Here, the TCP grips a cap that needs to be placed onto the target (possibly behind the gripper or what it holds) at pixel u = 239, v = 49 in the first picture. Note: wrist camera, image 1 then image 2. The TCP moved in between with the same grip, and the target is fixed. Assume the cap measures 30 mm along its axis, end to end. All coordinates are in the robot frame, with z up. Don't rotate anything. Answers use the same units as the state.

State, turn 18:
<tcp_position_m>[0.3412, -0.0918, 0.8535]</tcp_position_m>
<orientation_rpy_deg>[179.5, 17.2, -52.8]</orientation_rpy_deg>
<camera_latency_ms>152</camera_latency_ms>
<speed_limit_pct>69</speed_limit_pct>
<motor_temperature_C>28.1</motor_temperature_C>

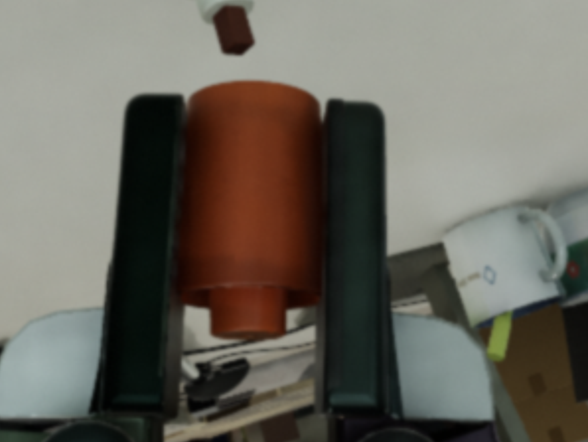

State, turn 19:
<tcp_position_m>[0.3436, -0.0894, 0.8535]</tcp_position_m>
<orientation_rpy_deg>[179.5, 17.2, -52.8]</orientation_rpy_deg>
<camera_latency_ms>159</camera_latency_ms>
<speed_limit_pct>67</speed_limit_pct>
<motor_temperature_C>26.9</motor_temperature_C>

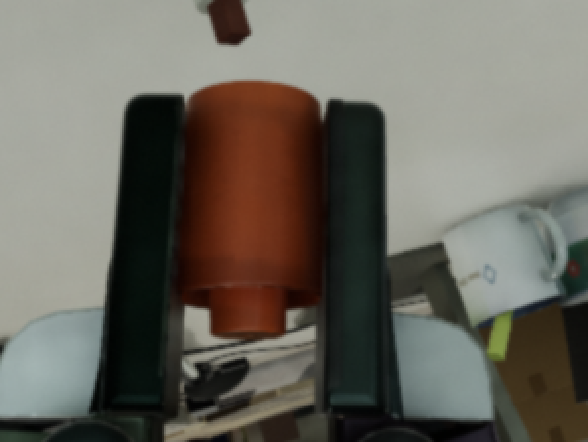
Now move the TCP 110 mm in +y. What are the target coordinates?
[0.3436, 0.0206, 0.8535]
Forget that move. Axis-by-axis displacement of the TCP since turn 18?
[0.0024, 0.0024, 0.0000]
